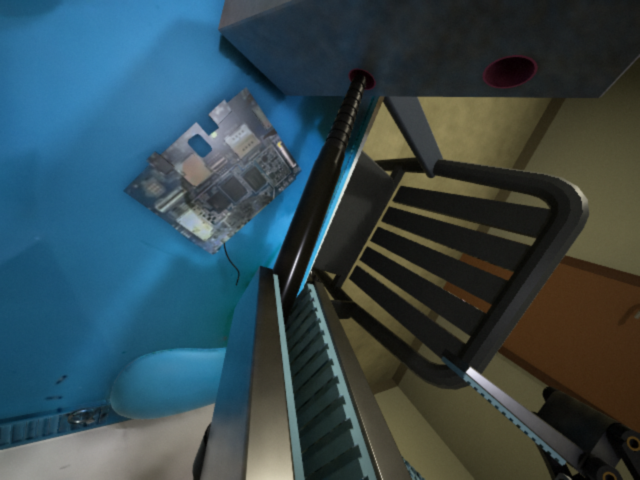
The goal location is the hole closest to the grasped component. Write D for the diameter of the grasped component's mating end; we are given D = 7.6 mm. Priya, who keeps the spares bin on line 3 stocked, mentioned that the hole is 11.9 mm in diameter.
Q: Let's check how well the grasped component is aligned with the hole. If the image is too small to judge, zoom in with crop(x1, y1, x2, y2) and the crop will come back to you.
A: crop(300, 10, 410, 120)
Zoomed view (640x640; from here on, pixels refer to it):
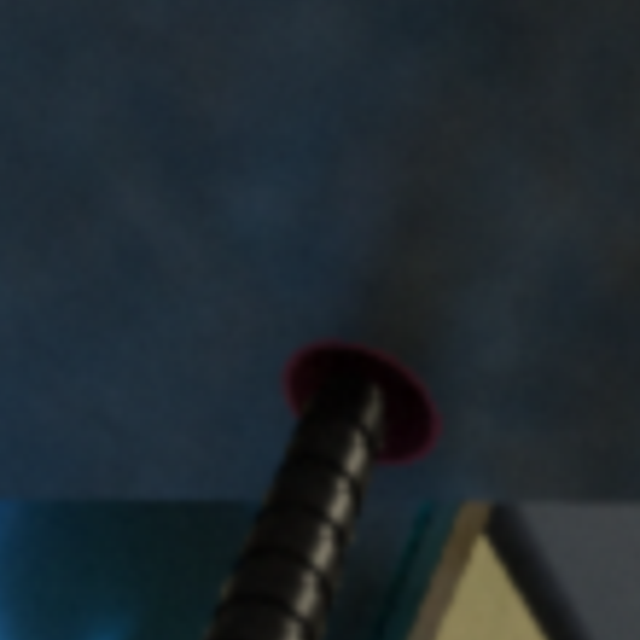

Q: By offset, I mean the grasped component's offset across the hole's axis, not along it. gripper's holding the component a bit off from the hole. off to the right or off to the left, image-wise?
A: to the left

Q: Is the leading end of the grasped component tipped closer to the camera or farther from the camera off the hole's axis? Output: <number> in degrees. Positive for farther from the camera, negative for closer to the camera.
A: 15

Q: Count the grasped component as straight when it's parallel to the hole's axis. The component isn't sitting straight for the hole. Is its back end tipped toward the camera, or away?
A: Toward

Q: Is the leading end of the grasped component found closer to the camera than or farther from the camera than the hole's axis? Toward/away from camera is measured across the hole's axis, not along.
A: Closer

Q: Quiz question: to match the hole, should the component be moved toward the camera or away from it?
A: Away from it

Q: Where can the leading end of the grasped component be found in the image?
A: x=351, y=403

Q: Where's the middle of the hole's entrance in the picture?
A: x=360, y=406

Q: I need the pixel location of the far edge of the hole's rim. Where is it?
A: x=343, y=450

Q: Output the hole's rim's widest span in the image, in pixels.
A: 154

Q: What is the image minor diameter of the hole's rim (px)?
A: 99

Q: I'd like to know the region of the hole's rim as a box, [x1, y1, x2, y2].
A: [289, 346, 432, 460]

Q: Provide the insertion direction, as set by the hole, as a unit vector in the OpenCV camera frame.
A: [0.37, -0.91, -0.19]

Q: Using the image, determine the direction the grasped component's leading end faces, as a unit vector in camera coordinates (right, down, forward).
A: [0.34, -0.94, 0.08]

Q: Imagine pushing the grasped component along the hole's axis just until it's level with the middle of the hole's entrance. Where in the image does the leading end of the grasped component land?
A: x=357, y=386

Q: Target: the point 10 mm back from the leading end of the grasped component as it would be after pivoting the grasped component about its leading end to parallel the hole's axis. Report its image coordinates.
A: x=298, y=540

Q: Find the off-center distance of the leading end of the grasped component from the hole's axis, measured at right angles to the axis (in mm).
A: 2
